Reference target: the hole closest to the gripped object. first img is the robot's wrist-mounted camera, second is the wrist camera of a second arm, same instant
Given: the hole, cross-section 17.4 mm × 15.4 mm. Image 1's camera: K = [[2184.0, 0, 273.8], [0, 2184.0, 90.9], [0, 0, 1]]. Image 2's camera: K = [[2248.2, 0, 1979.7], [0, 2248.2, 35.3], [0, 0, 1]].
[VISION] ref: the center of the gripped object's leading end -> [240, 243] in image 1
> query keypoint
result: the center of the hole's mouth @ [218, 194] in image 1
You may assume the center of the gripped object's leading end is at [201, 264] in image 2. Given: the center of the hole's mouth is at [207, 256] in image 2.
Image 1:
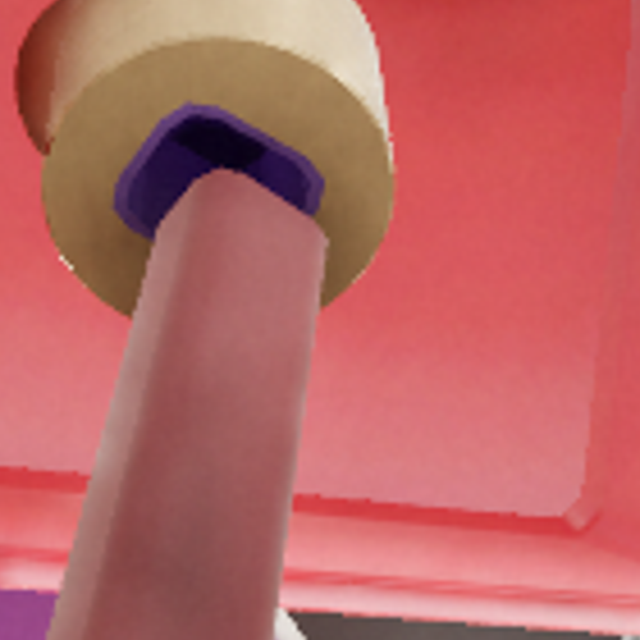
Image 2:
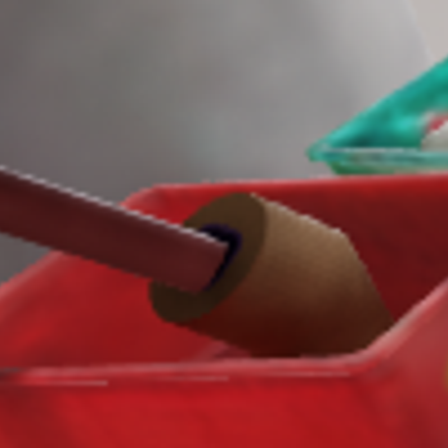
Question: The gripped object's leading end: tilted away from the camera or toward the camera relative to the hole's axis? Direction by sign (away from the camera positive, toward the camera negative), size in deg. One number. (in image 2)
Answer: -6

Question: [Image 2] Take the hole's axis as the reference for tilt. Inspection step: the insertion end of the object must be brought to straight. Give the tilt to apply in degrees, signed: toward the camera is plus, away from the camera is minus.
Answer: -6°

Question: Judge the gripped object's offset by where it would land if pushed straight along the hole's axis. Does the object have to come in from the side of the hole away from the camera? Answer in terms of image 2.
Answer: No

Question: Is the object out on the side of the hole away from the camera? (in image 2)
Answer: No

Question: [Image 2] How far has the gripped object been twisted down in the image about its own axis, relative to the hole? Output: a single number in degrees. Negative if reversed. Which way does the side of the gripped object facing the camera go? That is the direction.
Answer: 2

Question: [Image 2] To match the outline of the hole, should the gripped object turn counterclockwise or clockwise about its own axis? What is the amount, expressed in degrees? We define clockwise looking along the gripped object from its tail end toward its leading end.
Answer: counterclockwise, 2 degrees

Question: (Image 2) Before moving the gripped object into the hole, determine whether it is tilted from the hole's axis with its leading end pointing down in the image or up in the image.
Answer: up
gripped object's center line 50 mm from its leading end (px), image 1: [179, 540]
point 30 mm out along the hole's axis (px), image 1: [219, 353]
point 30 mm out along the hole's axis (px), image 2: [97, 213]
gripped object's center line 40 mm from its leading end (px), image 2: [37, 211]
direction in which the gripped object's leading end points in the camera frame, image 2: [0.39, 0.42, 0.82]
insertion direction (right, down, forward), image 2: [0.28, 0.45, 0.85]
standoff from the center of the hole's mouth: 3 mm
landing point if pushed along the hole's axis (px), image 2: [211, 268]
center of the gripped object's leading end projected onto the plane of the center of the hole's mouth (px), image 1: [239, 229]
